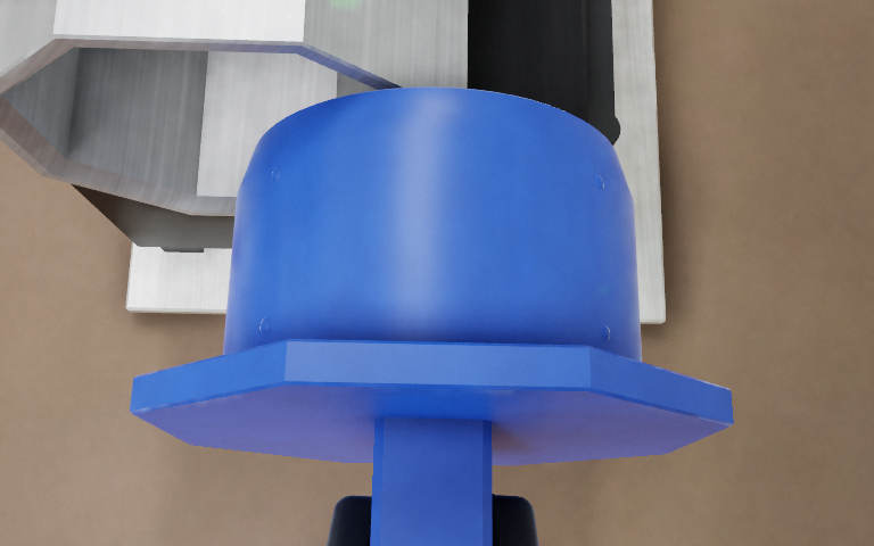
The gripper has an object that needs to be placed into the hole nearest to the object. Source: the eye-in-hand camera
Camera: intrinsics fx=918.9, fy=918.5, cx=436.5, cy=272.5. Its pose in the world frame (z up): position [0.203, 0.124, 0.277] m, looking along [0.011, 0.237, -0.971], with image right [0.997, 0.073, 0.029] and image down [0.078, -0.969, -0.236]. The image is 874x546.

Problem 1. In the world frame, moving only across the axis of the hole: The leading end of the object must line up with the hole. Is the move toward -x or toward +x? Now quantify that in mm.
-x, 26 mm
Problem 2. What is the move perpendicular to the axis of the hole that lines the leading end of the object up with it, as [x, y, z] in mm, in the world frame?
[-25.8, -1.4, -0.6]
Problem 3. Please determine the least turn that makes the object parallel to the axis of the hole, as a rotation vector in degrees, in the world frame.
[4, 0, 0]
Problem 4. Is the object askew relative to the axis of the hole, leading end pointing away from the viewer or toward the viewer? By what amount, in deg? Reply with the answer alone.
away, 3.9°
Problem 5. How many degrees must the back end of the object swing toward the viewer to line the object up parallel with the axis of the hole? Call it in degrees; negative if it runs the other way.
-3.9
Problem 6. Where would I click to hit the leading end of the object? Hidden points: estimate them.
(435, 174)
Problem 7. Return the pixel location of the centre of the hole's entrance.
(233, 150)
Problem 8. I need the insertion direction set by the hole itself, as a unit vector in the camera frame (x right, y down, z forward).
[0.02, -0.97, 0.24]
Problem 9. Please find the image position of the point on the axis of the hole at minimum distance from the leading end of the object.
(231, 170)
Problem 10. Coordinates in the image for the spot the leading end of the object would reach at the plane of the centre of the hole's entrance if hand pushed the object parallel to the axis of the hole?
(436, 154)
